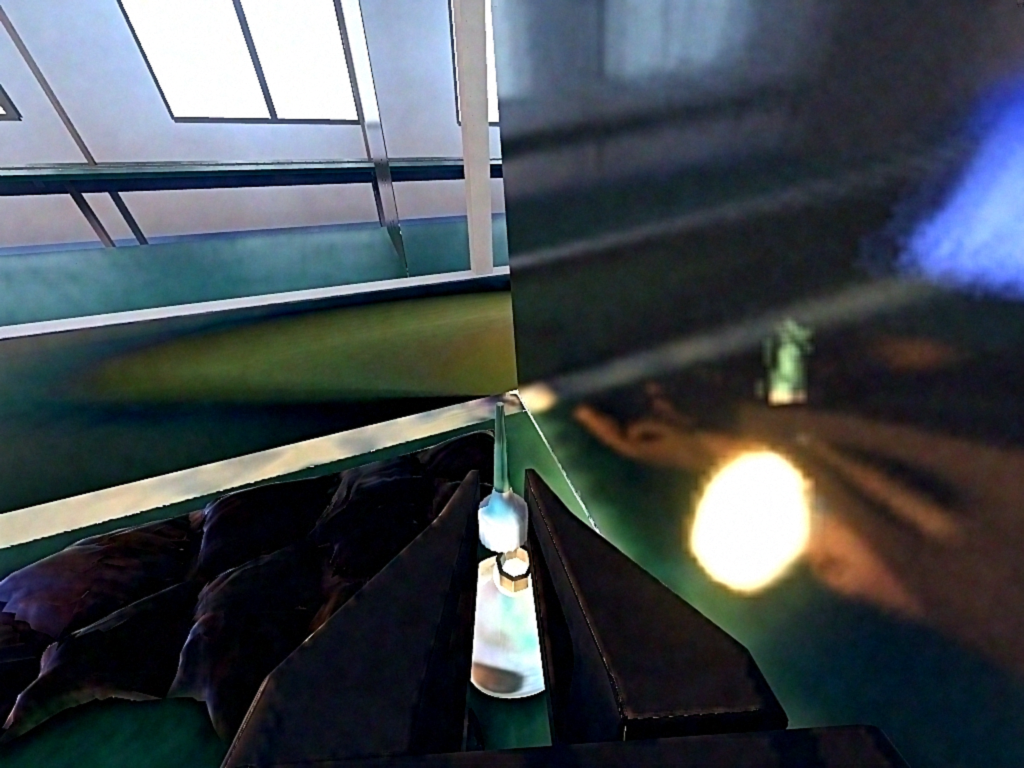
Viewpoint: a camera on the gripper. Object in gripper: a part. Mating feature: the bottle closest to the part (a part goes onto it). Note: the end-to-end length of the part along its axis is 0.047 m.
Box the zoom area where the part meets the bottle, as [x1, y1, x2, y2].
[380, 430, 590, 640]
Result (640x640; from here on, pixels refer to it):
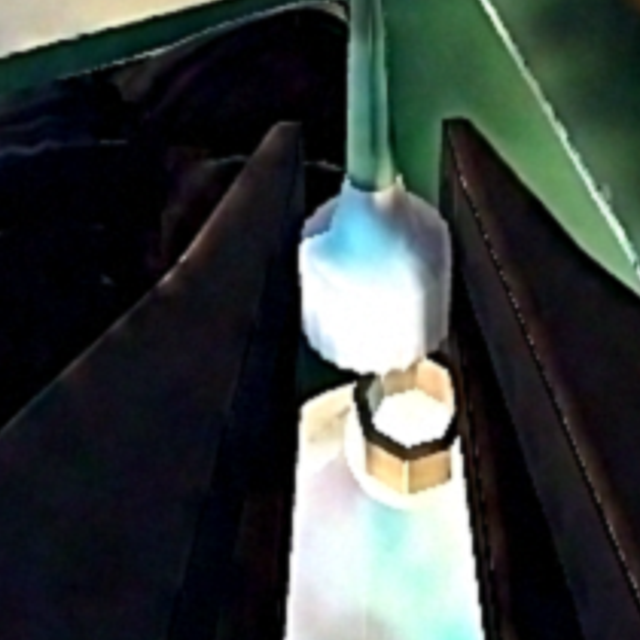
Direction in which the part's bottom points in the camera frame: [0.01, 0.91, 0.41]
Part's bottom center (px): [376, 310]

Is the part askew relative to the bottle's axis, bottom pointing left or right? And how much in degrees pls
1 degree right

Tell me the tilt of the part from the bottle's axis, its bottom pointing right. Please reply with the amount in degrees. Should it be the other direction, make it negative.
1
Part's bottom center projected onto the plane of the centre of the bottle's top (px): [377, 330]

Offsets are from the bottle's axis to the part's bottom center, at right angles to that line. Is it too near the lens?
No

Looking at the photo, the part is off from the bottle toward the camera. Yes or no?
No
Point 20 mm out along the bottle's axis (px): [414, 289]
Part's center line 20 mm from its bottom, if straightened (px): [374, 195]
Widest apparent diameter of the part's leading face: 154 px
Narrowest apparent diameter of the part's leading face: 124 px
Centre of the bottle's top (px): [412, 398]

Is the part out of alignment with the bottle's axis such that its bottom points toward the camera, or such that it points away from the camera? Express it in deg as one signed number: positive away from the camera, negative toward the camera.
-12

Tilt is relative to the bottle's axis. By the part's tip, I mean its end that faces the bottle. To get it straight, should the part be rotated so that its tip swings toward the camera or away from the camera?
Away from the camera
